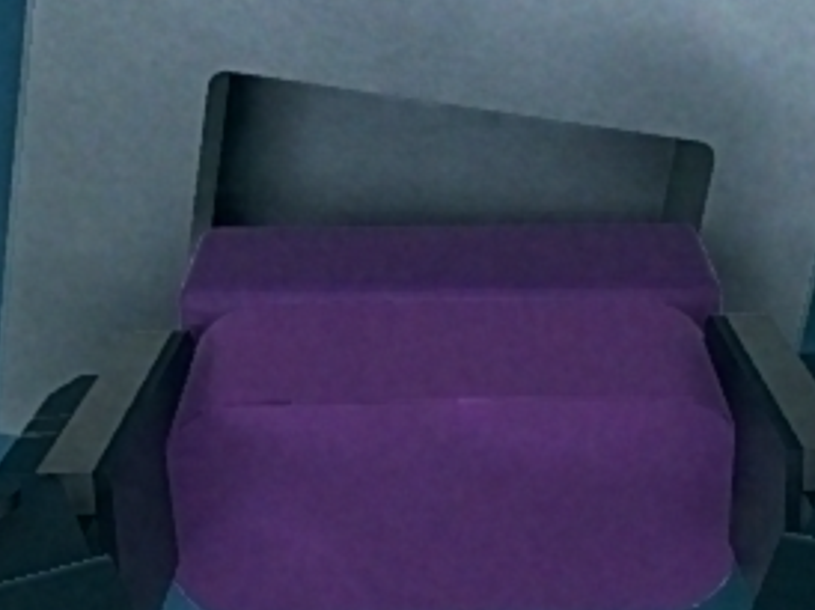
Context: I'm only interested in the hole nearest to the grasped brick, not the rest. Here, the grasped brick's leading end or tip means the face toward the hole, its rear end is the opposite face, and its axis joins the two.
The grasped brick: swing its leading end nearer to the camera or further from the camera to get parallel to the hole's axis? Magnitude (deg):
Further, 8°
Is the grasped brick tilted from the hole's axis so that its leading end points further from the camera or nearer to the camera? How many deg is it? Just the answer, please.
Nearer, 8°
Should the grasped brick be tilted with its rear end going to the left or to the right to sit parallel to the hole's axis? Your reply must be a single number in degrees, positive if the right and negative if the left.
1
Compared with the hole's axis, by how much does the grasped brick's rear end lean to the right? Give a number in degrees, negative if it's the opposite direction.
-1
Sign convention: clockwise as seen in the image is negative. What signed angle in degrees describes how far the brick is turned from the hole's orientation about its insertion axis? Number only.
9
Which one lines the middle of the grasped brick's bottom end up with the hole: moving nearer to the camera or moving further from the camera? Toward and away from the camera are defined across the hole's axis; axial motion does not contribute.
Nearer
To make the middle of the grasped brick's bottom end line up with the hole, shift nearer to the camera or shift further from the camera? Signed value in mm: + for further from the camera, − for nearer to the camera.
-13.1
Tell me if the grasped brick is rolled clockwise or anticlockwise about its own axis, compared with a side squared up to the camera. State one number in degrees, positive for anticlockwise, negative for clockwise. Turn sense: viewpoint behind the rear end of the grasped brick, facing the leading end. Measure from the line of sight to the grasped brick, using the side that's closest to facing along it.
-1
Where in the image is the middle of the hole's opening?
[447, 232]
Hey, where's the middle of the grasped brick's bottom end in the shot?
[450, 332]
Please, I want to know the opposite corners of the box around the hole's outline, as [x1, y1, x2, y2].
[180, 68, 718, 383]
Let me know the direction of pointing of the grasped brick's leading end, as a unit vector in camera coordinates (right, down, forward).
[-0.04, -0.37, 0.93]
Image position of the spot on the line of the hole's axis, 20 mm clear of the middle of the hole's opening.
[451, 284]
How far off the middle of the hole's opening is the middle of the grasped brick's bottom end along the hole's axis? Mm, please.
3.4 mm
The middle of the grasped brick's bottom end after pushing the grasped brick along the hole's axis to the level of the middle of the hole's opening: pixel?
[450, 322]
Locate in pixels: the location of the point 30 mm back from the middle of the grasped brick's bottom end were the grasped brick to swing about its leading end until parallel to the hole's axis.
[458, 436]
